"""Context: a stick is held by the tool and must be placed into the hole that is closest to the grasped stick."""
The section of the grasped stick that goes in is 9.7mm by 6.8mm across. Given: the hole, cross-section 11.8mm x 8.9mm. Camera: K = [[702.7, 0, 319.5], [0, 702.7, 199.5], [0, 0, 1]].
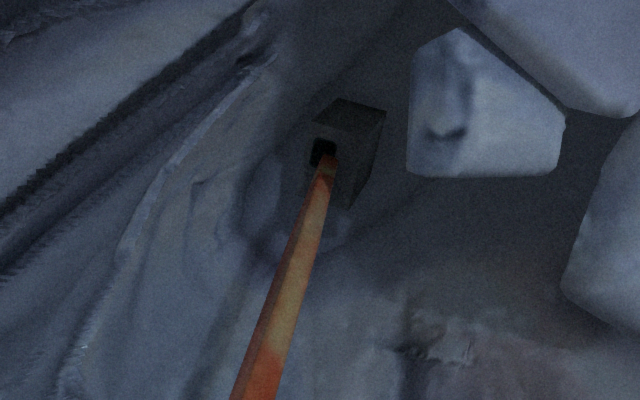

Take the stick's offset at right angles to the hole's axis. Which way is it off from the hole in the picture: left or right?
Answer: Right
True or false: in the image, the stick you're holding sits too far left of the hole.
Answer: False
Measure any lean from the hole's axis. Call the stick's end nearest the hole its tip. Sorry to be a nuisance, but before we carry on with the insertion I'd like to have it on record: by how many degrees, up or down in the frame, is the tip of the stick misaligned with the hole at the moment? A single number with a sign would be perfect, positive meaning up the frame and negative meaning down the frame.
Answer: +4°
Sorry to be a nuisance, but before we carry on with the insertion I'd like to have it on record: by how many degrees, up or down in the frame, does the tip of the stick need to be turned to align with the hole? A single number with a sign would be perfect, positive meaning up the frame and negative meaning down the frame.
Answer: -4°
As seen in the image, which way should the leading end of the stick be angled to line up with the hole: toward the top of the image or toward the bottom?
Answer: bottom
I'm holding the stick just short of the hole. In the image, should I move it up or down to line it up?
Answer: up
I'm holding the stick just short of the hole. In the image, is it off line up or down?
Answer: down
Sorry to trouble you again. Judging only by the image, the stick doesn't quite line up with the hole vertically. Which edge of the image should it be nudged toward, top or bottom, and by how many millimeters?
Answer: Top, 1 mm
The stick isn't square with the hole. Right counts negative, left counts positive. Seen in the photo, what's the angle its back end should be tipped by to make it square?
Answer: 8°
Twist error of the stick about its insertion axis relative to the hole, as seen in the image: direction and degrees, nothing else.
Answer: clockwise 17°
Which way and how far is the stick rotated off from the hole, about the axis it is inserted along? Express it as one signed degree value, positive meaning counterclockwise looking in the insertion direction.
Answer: -17°
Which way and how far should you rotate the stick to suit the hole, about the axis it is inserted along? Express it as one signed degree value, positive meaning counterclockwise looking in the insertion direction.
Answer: +17°
